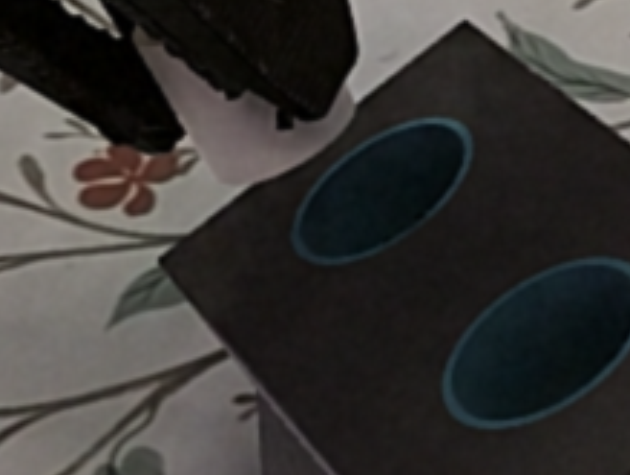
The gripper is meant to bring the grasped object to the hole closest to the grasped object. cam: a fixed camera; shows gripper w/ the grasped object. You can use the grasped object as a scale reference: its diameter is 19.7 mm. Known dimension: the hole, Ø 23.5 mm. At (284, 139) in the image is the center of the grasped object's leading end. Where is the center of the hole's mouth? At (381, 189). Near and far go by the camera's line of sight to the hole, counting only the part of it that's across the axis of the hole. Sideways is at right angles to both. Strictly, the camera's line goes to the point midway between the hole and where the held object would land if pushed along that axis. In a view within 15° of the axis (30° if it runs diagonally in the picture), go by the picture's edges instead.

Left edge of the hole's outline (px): (303, 245)
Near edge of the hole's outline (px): (409, 227)
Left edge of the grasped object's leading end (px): (213, 179)
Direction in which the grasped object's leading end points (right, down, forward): [0.42, 0.78, 0.46]
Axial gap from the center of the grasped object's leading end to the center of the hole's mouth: 10 mm
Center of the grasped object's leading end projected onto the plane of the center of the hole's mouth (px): (326, 198)
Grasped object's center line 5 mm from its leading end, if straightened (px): (262, 109)

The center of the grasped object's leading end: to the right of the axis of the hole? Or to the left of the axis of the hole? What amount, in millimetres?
Left, 6 mm

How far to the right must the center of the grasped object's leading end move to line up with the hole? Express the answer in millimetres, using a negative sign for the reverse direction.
6

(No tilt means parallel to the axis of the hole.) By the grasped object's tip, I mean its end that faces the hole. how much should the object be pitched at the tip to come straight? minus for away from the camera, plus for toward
-6°

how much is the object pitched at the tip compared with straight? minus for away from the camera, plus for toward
+6°

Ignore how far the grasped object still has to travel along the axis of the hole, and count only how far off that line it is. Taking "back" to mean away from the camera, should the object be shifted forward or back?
forward

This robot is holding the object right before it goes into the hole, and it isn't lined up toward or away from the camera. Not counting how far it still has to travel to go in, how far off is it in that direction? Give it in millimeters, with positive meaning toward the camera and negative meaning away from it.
-6 mm

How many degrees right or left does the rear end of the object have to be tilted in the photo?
6° left.

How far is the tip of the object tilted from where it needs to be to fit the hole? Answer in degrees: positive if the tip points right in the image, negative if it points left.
-6°
